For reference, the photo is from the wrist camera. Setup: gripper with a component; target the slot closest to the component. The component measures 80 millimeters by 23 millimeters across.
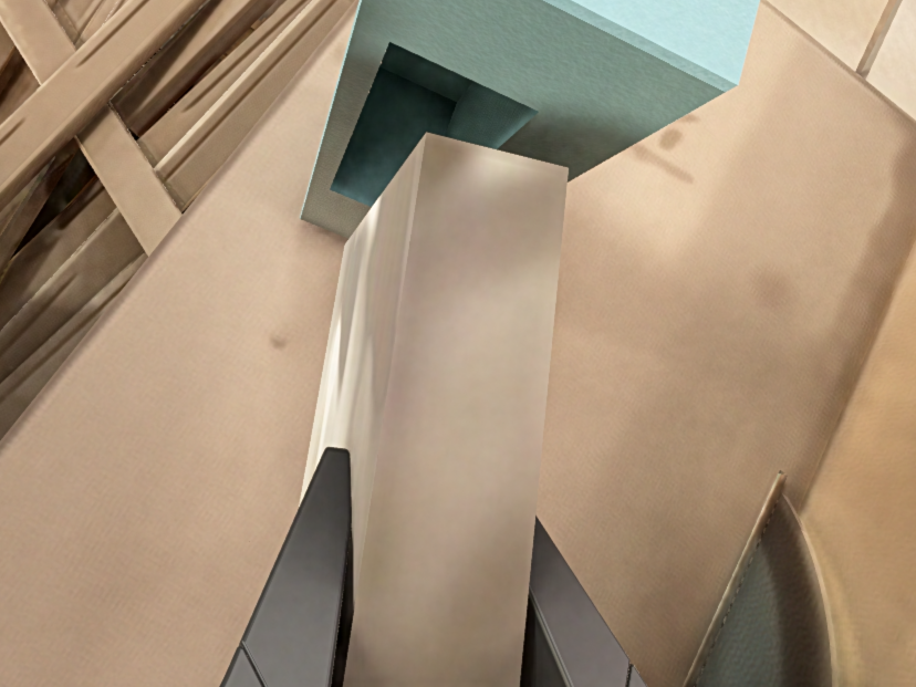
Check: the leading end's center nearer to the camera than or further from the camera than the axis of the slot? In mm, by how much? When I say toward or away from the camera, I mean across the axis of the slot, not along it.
4.5 mm further
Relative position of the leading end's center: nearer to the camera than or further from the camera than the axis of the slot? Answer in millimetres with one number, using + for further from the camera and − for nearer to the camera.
4.5
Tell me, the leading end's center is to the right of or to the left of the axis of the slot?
Right
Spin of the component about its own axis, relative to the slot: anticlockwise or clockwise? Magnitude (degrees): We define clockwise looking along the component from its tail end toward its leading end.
0.7° clockwise
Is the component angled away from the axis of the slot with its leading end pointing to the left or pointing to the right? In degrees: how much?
11.2° left
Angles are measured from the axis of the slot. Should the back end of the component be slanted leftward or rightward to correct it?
It should be slanted leftward.
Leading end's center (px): (426, 216)
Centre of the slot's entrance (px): (404, 161)
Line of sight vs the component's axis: 73.0°
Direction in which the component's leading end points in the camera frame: [0.14, -0.96, 0.22]
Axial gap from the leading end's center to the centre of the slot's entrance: 8.0 mm
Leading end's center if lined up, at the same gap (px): (391, 196)
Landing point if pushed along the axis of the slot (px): (438, 183)
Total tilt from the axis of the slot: 11.2°
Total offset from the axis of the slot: 9.5 mm
